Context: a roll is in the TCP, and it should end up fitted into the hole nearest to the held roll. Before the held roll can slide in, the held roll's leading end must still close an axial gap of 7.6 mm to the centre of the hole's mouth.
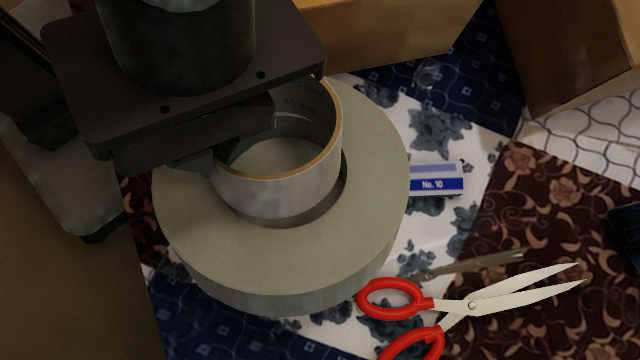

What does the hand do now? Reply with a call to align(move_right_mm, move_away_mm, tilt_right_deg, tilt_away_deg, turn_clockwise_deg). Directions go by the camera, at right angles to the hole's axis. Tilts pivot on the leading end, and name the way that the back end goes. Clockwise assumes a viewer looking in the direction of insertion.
align(3.2, -2.8, 1, -1, 0)

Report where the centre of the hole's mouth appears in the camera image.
[281, 168]

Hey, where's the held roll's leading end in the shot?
[275, 159]

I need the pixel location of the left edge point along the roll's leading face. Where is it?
[209, 168]

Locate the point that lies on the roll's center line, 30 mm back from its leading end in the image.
[271, 132]

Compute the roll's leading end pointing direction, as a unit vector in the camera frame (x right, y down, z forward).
[0.01, 0.50, 0.86]

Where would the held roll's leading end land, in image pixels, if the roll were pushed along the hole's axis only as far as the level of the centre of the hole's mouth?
[276, 165]

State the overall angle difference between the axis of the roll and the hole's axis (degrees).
1°
